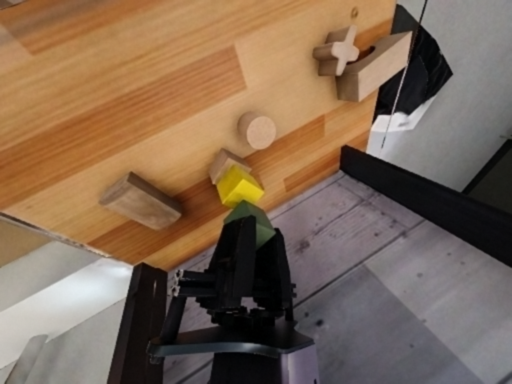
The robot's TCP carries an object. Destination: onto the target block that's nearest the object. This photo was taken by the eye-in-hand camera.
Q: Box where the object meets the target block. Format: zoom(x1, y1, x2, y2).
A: zoom(190, 150, 290, 250)
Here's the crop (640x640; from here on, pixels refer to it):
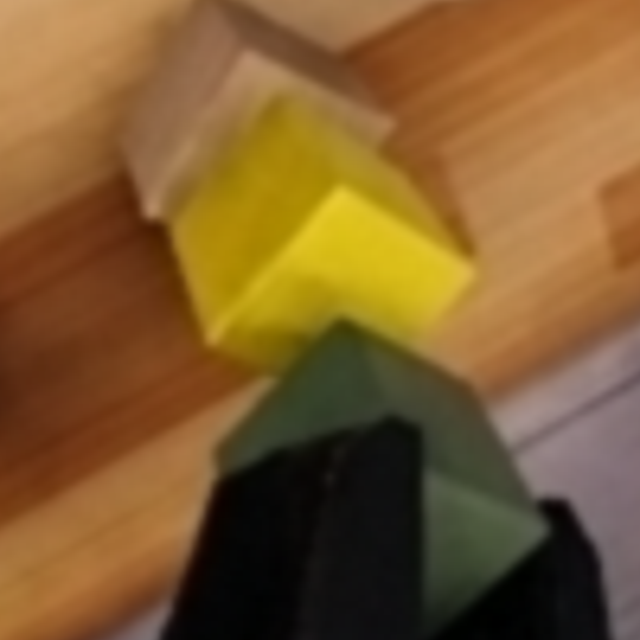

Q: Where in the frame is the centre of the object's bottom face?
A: (345, 416)

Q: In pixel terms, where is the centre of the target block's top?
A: (350, 310)

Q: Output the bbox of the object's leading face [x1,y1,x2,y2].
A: [206, 309, 475, 507]

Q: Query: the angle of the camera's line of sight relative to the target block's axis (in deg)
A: 41.9°

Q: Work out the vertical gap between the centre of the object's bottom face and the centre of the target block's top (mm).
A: 4 mm

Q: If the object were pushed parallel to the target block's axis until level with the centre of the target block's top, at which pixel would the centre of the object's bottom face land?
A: (336, 399)

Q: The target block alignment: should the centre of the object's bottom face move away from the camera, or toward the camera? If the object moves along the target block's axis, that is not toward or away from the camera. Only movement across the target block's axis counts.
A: Toward

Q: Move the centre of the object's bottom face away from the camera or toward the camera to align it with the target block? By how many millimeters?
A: Toward, 14 mm

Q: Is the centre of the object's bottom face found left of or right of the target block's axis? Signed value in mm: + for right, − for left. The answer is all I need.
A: -7

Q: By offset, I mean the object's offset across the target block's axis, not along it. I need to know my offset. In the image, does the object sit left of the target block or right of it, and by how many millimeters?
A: Left of it, 7 mm

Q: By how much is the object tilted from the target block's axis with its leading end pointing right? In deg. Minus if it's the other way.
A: 4.7

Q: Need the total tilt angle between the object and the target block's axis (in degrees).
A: 4.7°
